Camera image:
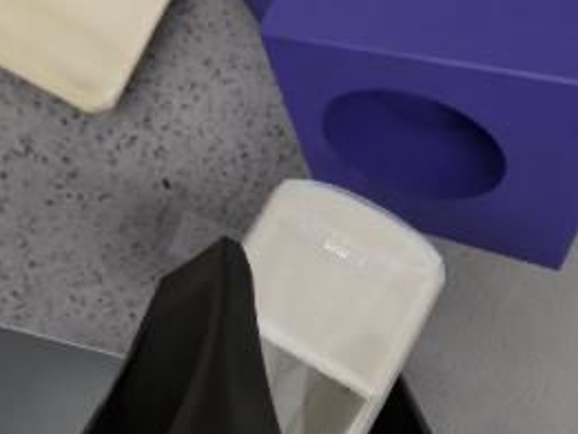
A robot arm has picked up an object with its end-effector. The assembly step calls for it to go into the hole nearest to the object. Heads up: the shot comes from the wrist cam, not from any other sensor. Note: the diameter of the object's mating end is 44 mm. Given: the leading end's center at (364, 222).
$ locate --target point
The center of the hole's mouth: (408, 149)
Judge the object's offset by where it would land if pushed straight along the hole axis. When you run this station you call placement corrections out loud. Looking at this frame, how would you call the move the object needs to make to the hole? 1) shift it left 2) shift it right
2
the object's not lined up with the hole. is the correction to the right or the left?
to the right
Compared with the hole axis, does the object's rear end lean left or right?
Left
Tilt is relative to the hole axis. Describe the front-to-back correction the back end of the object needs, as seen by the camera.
Leaning toward the camera
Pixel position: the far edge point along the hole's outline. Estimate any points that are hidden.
(392, 188)
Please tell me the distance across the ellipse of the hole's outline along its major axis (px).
193 px
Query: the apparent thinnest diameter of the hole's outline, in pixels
96 px
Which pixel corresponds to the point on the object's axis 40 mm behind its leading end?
(278, 376)
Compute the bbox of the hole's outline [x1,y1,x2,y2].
[320, 89, 506, 199]
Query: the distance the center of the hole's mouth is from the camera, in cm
14.8 cm
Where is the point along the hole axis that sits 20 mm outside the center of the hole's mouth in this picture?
(380, 221)
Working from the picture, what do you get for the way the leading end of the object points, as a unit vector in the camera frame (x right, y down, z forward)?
[0.50, -0.84, 0.19]
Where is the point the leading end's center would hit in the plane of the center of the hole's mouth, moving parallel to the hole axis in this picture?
(394, 146)
